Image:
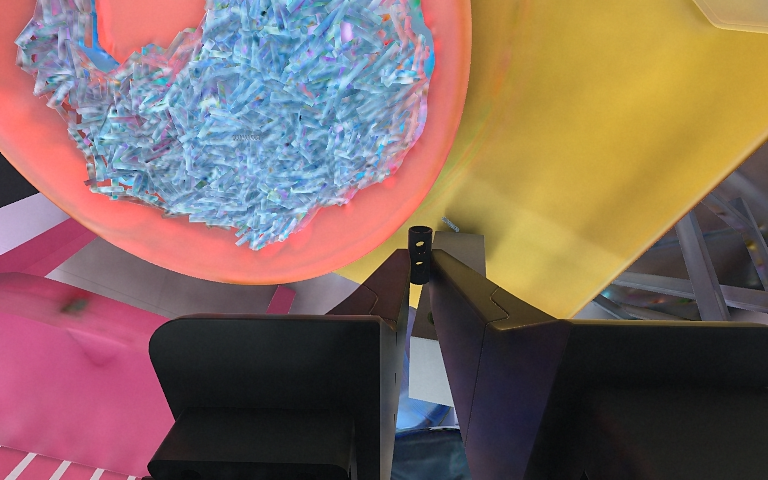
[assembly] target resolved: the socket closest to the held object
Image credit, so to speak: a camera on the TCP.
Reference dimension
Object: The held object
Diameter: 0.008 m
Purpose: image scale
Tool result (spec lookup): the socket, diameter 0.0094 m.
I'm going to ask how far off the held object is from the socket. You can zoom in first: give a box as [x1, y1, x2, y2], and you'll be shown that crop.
[330, 170, 520, 360]
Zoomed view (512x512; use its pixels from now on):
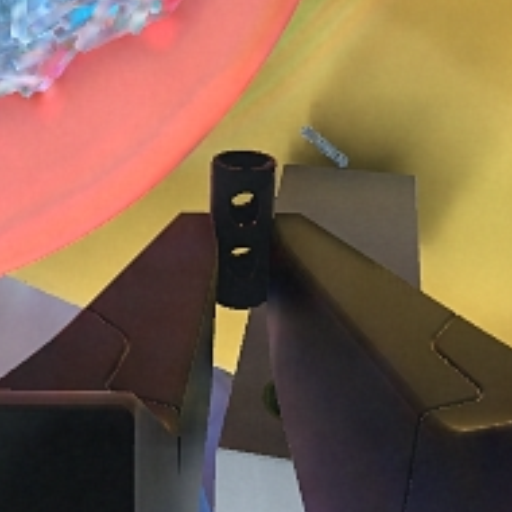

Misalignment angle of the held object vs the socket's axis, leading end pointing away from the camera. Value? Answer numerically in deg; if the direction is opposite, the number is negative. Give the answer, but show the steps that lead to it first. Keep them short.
Leading end at (237, 297)
10 mm back along its center line: (241, 224)
If it were straight, that would be at (240, 230)
The difference has a component of 6.4 px farther from the camera
At about 4.32 px/mm, that's 6.4 / 4.32 = 1.5 mm
Its tail end leans asin(1.5 / 10) = 9° that way, so its leading end points closer to the camera
Answer: -9

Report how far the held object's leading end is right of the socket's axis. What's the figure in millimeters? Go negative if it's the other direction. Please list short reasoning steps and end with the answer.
Leading end at (237, 297), socket at (300, 399)
Gap along the axis ≈ 20.3 mm
Pushed straight in, it lands at (233, 415)
Its miss has a component of 65.7 px left
Scale that way ≈ 7.22 px/mm
Offset = 65.7 / 7.22 = 9.1 mm
Answer: -9.1

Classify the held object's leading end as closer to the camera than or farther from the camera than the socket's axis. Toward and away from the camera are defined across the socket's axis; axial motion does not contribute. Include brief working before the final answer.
Leading end at (237, 297), socket at (300, 399)
Gap along the axis ≈ 20.3 mm
Pushed straight in, it lands at (233, 415)
Its miss has a component of 22.9 px closer to the camera
Scale that way ≈ 5.01 px/mm
Offset = 22.9 / 5.01 = 4.6 mm
Answer: closer
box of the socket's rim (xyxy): [267, 376, 333, 423]
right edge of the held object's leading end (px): (269, 299)
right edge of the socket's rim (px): (334, 402)
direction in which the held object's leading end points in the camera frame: [0.00, 0.93, 0.36]
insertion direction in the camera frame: [0.02, 0.87, 0.49]
